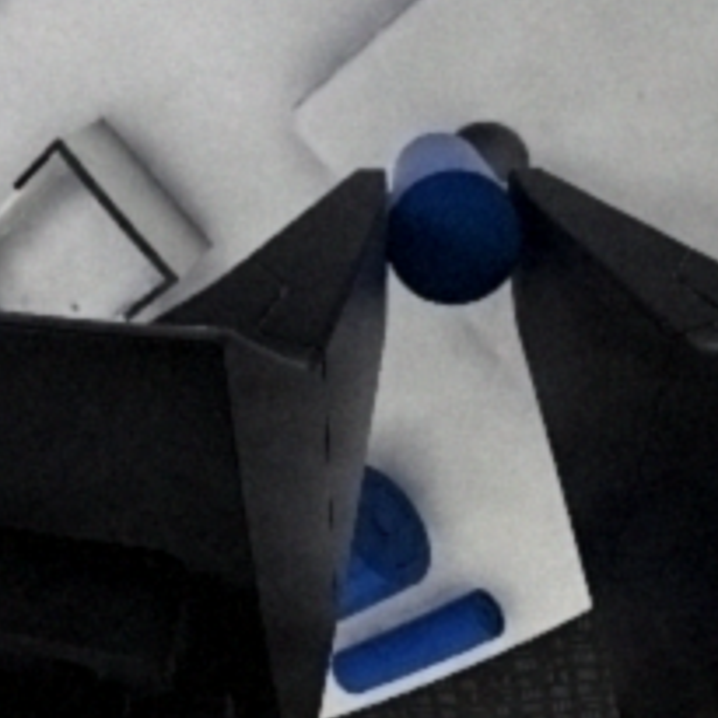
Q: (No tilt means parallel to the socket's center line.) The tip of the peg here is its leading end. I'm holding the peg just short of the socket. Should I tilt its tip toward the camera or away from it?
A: Toward the camera.

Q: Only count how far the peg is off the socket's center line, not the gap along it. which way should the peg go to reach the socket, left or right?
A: right

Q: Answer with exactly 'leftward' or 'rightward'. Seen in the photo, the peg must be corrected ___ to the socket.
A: rightward

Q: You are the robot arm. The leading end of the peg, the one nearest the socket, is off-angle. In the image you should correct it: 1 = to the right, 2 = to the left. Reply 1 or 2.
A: 1

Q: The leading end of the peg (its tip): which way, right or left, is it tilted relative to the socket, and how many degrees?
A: Left, 5°
